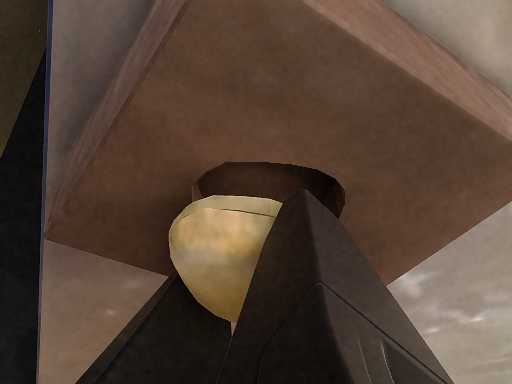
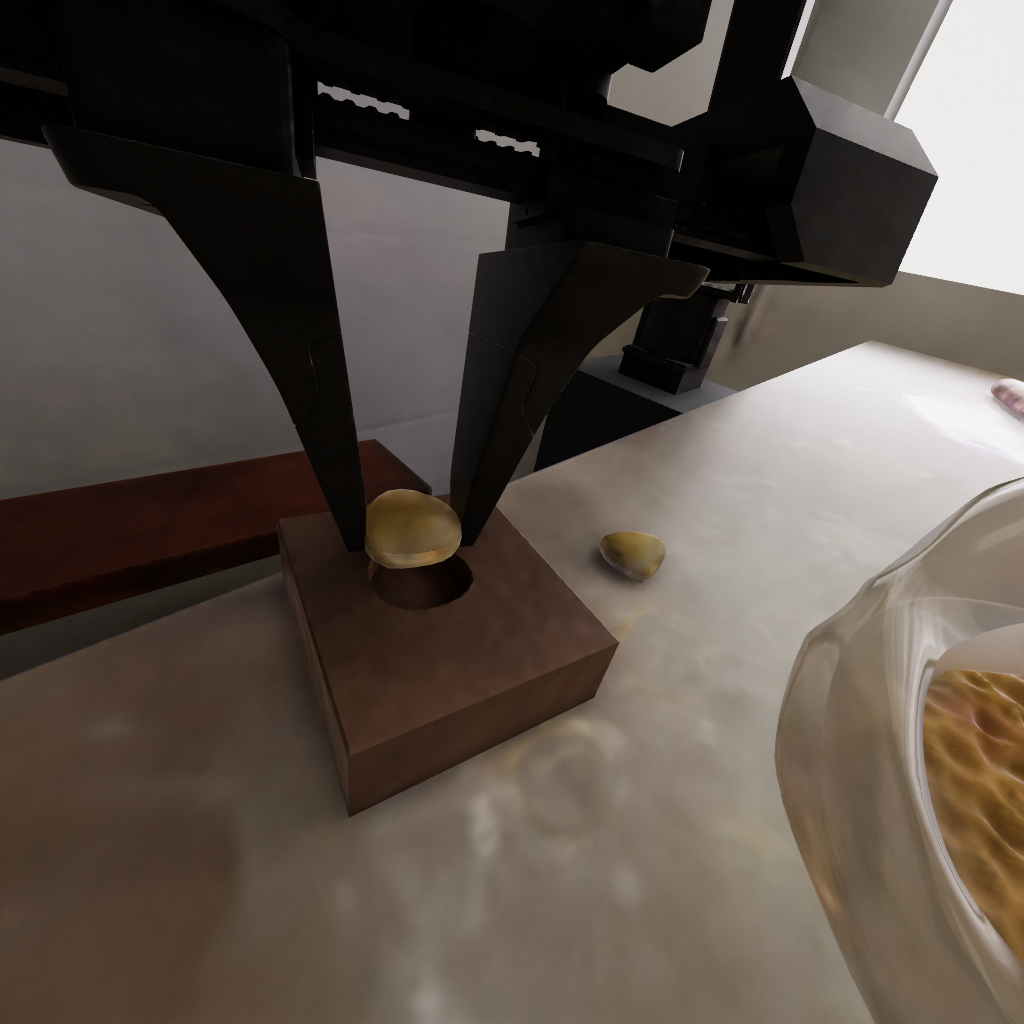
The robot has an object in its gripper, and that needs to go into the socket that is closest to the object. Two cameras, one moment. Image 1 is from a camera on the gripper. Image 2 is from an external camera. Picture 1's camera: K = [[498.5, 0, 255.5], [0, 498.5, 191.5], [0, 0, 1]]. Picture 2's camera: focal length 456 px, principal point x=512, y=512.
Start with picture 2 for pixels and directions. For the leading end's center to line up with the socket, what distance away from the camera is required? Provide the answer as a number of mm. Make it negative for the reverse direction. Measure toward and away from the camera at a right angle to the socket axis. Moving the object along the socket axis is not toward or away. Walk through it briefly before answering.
Picture 2: leading end at x=405, y=544, socket at x=417, y=567
Picture 1: leading end at x=247, y=240, socket at x=265, y=209
Let g be the gap along the axis, d the offset away from picture 2's camera, and s the offset to the right in picture 2
s ≈ -3.5 mm
In picture 2 it looks 5.9 mm out along the axis: 0.75 g + 0.66 d + 0.01 s = 5.9
In picture 1 it looks 5.1 mm out along the axis: 0.75 g - 0.59 d - 0.29 s = 5.1
Solving: g = 6.6 mm, d = 1.5 mm
Final answer: -1.5
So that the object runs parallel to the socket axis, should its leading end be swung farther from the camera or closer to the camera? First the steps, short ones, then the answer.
If it were straight, the object would be seen about 52° from end-on
It's seen about 60° from end-on
Its back end leans 60 - 52 = 8° farther from the camera, so its leading end points closer to the camera
Final answer: farther
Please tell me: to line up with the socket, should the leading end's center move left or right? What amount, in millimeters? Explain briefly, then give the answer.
Leading end at x=405, y=544, socket at x=417, y=567
Gap along the axis ≈ 6.6 mm
Pushed straight in, it lands at x=404, y=563
Its miss has a component of 13.5 px left
Scale that way ≈ 3.83 px/mm
Offset = 13.5 / 3.83 = 3.5 mm
Final answer: right, 3.5 mm
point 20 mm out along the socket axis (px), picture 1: x=275, y=302
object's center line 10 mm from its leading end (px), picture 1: x=244, y=283
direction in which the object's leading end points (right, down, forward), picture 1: [0.04, -0.64, 0.76]
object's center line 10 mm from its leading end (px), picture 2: x=407, y=509
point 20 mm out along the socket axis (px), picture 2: x=423, y=505
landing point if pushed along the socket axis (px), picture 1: x=245, y=212
